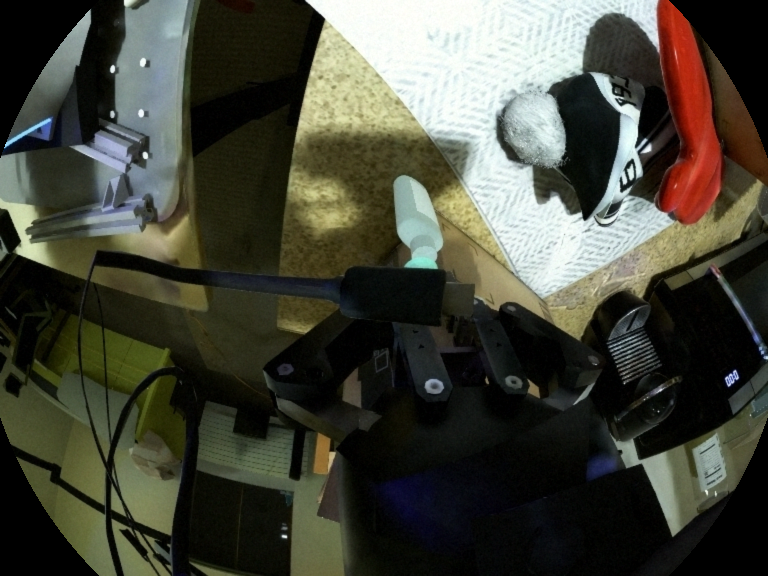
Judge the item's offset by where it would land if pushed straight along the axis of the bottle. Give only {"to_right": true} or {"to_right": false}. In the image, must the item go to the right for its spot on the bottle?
{"to_right": true}
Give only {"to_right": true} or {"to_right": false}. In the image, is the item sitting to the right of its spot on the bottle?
{"to_right": false}
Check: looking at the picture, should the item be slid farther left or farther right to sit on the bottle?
Farther right
